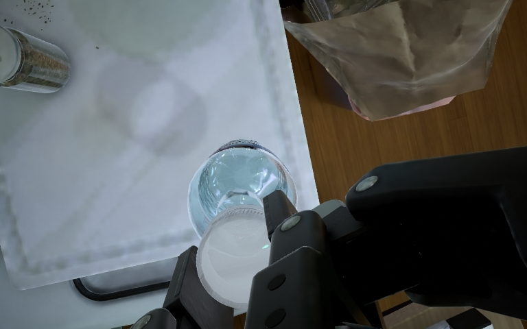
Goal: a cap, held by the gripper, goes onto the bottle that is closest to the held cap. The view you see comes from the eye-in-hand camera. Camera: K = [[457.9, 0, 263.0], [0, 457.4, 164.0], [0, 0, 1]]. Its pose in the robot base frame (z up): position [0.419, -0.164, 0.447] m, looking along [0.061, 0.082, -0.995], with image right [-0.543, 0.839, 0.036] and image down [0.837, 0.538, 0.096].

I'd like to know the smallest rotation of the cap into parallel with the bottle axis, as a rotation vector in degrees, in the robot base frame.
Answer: [-4, -1, 0]

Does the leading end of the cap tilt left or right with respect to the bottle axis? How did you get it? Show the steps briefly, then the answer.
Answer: Leading end at (246, 249)
10 mm back along its center line: (244, 258)
If it were straight, that would be at (246, 259)
The difference has a component of 2.1 px left
At about 3.5 px/mm, that's 2.1 / 3.5 = 0.6 mm
Its back end leans asin(0.6 / 10) = 3° that way, so its leading end points right
=> right

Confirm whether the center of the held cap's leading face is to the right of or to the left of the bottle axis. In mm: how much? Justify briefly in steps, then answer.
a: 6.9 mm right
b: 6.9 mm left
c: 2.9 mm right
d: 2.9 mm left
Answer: Leading end at (246, 249), bottle at (240, 220)
Gap along the axis ≈ 71.9 mm
Pushed straight on, it lands at (246, 206)
Its miss has a component of 6.2 px right
Scale that way ≈ 2.15 px/mm
Offset = 6.2 / 2.15 = 2.9 mm
=> c

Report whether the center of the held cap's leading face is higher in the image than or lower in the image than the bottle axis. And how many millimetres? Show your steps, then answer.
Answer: Leading end at (246, 249), bottle at (240, 220)
Gap along the axis ≈ 71.9 mm
Pushed straight on, it lands at (246, 206)
Its miss has a component of 14.1 px toward the top of the picture
Scale that way ≈ 2.12 px/mm
Offset = 14.1 / 2.12 = 6.7 mm
=> higher, 6.7 mm

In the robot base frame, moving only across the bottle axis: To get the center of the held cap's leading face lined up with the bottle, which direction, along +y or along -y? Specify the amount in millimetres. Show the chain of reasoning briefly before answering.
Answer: Move right ≈ -2.9 mm, along [-0.54, 0.84, 0.00]
Move toward the bottom of the picture ≈ 6.7 mm, along [0.84, 0.54, 0.00]
y: -2.9 × 0.84 + 6.7 × 0.54 = 1.2 mm
=> +y, 1.2 mm

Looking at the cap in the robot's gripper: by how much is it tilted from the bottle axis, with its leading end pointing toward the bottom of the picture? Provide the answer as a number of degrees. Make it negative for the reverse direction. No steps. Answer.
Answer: 1

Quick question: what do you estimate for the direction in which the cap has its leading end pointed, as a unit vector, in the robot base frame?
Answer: [-0.02, 0.06, -1.00]

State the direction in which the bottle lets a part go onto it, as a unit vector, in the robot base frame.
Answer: [0.00, 0.00, -1.00]
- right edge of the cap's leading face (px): (293, 249)
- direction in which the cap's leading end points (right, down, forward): [0.02, -0.08, 1.00]
